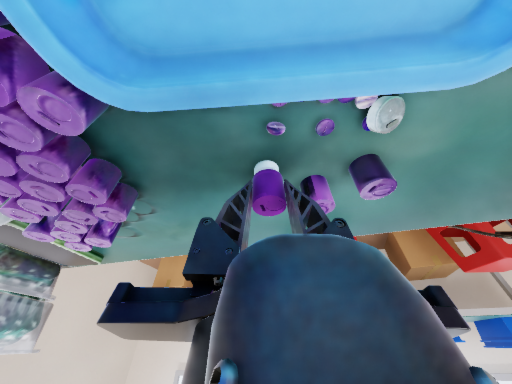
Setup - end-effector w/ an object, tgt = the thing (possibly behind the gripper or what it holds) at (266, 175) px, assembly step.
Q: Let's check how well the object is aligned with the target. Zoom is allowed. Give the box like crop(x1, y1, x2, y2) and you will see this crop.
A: crop(220, 150, 320, 250)
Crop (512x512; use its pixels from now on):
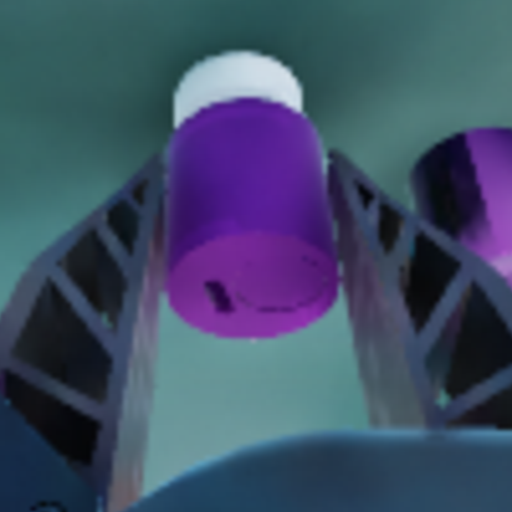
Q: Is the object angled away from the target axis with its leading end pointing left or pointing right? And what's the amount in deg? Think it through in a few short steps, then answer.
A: Leading end at x=243, y=155
30 mm back along its center line: x=253, y=290
If it were straight, that would be at x=253, y=294
The difference has a component of 0.5 px left
At about 6.42 px/mm, that's 0.5 / 6.42 = 0.1 mm
Its tail end leans asin(0.1 / 30) = 0° that way
Answer: 0 degrees
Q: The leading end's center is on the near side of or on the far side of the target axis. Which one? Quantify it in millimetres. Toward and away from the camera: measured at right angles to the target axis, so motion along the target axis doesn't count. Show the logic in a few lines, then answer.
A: Leading end at x=243, y=155, target at x=239, y=131
Gap along the axis ≈ 3.5 mm
Pushed straight on, it lands at x=242, y=140
Its miss has a component of 9.7 px to the far side
Scale that way ≈ 3.93 px/mm
Offset = 9.7 / 3.93 = 2.5 mm
Answer: 2.5 mm to the far side
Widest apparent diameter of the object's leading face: 155 px
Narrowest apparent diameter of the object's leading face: 110 px
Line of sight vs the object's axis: 44 degrees
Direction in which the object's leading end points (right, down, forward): [-0.01, -0.74, 0.67]
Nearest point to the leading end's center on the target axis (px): x=240, y=145
